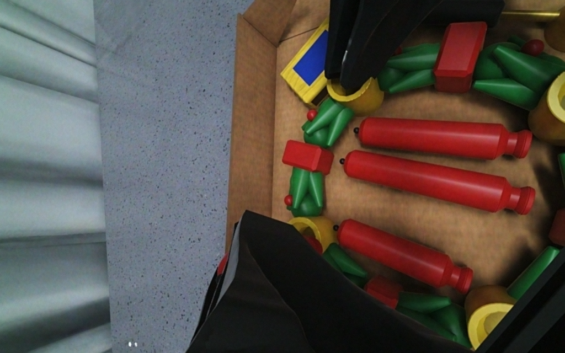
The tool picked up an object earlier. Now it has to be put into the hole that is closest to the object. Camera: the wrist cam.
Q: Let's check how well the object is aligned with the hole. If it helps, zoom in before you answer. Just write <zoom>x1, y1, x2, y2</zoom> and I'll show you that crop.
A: <zoom>270, 190, 390, 310</zoom>
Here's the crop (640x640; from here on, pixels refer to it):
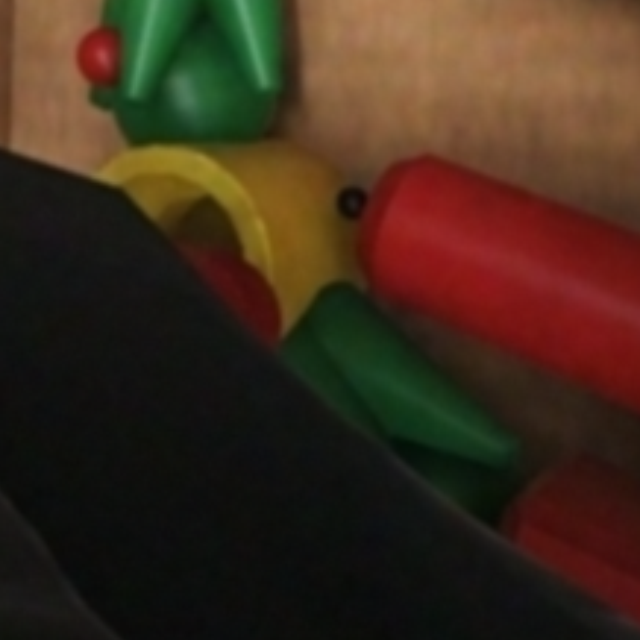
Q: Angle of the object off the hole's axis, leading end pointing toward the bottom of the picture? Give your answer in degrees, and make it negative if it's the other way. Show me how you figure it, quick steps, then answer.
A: Leading end at [227, 316]
10 mm back along its center line: [169, 335]
If it were straight, that would be at [173, 331]
The difference has a component of 3.0 px toward the bottom of the picture
At about 12.48 px/mm, that's 3.0 / 12.48 = 0.2 mm
Its tail end leans asin(0.2 / 10) = 1° that way, so its leading end points toward the top of the picture
Answer: -1
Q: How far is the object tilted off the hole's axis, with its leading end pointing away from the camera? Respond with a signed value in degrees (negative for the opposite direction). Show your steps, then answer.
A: Leading end at [227, 316]
10 mm back along its center line: [169, 335]
If it were straight, that would be at [173, 331]
The difference has a component of 5.2 px further from the camera
At about 10.36 px/mm, that's 5.2 / 10.36 = 0.5 mm
Its tail end leans asin(0.5 / 10) = 3° that way, so its leading end points nearer to the camera
Answer: -3
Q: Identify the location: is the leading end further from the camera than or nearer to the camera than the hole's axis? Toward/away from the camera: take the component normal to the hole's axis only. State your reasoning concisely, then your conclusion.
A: Leading end at [227, 316], hole at [160, 266]
Gap along the axis ≈ 9.2 mm
Pushed straight in, it lands at [270, 303]
Its miss has a component of 97.0 px nearer to the camera
Scale that way ≈ 9.06 px/mm
Offset = 97.0 / 9.06 = 10.7 mm
Answer: nearer
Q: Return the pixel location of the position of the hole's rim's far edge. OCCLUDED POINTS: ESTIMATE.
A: [84, 285]
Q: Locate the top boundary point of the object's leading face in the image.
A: [209, 248]
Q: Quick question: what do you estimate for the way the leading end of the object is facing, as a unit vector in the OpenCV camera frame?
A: [0.58, 0.07, 0.81]
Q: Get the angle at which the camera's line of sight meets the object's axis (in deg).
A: 31
